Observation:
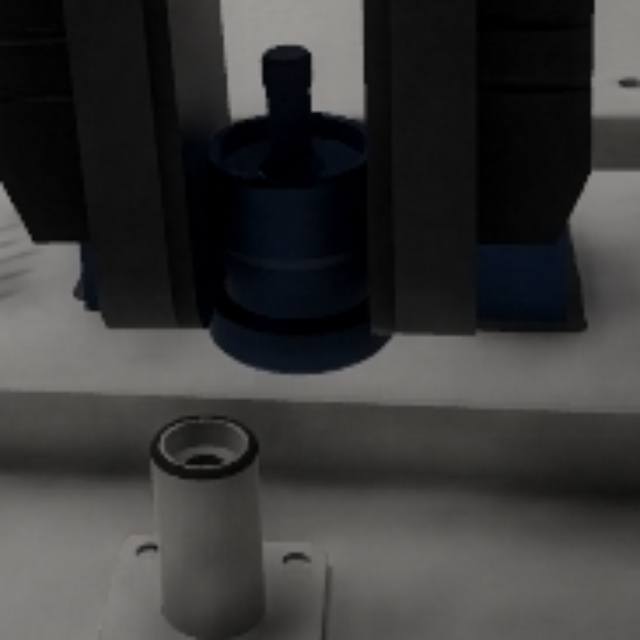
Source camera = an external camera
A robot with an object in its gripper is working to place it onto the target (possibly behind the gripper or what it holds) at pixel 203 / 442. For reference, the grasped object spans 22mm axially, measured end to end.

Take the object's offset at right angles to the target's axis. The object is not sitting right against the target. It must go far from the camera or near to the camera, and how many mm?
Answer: Far from the camera, by 2 mm.

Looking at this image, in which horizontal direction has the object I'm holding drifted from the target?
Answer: To the right.

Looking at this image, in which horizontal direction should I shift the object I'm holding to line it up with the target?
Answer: To the left.

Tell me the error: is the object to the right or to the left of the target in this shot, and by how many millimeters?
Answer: To the right, 8 millimeters
